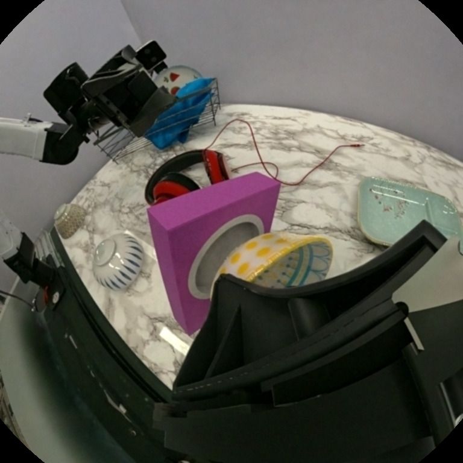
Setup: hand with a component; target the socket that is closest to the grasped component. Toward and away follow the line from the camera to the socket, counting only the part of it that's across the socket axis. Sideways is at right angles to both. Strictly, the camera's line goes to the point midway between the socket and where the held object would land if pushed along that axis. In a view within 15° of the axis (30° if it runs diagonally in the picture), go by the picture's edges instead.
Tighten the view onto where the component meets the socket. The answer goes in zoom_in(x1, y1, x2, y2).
zoom_in(140, 210, 290, 360)
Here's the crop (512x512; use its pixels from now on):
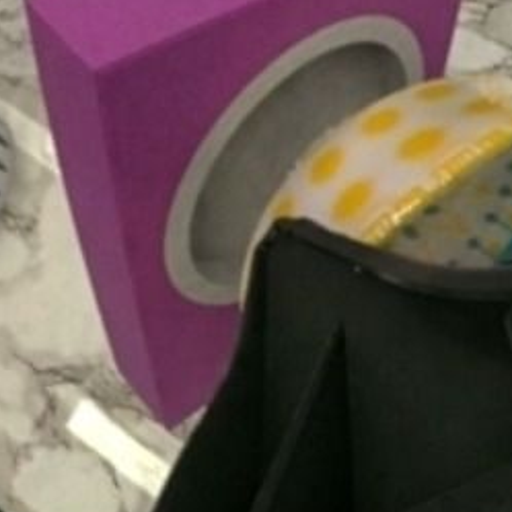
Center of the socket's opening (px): (308, 172)
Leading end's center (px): (358, 181)
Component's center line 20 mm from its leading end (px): (401, 228)
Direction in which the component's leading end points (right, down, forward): [-0.51, -0.52, 0.69]
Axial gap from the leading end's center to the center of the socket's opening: 6.0 mm
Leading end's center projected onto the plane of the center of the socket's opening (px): (343, 169)
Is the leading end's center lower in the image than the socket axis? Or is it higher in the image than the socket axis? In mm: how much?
6.6 mm higher
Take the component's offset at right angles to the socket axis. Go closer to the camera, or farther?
Closer.
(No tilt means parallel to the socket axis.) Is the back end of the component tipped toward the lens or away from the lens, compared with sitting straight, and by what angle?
Toward the lens, 11°
